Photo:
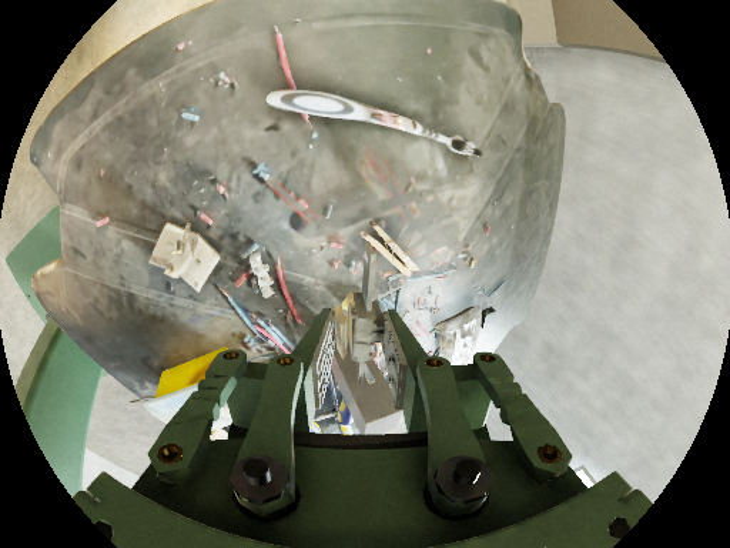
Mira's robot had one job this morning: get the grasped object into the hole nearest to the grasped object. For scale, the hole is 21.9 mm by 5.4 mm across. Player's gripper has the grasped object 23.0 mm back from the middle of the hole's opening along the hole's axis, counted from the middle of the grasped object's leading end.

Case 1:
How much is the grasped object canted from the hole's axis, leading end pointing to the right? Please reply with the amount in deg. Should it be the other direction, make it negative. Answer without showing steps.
1
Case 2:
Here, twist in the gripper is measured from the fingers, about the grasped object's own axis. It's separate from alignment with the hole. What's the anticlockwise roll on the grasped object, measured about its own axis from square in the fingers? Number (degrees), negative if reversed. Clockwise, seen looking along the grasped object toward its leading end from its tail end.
9
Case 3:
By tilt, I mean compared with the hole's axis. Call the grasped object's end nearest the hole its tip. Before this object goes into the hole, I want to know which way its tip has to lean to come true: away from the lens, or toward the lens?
Away from the lens
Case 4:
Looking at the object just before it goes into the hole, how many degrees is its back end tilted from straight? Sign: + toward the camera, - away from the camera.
-6°
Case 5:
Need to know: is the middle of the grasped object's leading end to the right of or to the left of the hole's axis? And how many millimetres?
5.8 mm left
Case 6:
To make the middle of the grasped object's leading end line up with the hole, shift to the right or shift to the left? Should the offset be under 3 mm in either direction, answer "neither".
right
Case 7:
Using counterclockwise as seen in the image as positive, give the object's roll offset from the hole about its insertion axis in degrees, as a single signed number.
-14
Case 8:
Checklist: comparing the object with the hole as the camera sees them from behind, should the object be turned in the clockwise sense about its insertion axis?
No
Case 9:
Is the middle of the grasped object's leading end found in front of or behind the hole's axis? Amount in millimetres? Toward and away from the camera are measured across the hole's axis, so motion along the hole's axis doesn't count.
18.7 mm in front
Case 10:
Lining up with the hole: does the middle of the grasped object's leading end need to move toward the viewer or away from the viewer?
away
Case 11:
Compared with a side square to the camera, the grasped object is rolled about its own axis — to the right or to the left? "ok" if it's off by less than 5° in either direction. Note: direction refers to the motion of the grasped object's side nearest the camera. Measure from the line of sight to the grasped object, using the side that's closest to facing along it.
right
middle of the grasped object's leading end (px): [358, 373]
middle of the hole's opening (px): [366, 371]
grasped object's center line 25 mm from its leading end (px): [360, 349]
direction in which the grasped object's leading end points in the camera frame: [-0.06, 0.89, 0.45]
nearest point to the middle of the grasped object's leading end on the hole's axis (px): [368, 355]
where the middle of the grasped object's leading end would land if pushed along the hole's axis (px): [357, 389]
